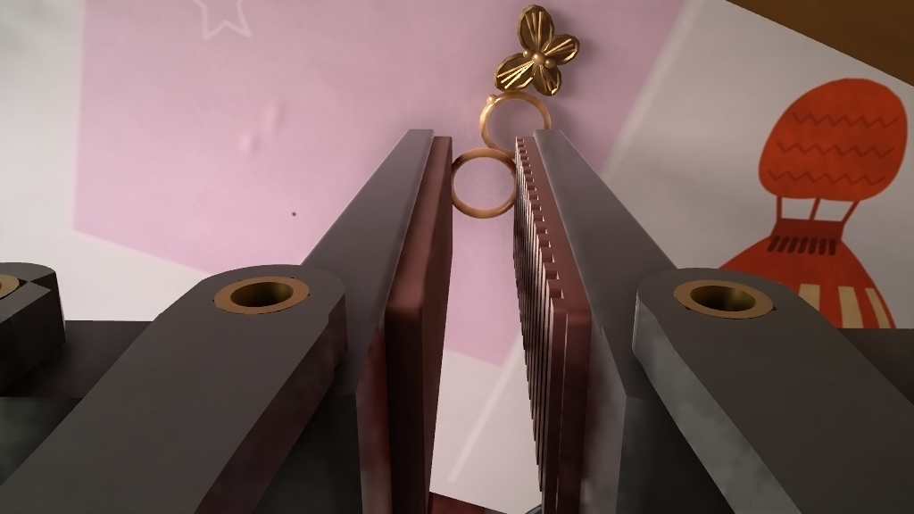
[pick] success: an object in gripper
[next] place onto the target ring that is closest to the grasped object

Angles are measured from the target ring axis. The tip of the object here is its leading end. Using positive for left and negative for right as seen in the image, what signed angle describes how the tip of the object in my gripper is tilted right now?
3°
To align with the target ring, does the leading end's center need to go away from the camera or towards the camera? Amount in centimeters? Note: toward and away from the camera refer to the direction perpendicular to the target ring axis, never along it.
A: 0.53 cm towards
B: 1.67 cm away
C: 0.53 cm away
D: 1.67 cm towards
A
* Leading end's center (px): (485, 180)
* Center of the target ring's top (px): (513, 126)
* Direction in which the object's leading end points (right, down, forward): [0.02, -0.52, 0.85]
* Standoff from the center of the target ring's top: 1.10 cm
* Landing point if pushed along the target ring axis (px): (488, 152)
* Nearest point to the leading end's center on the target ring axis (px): (511, 153)
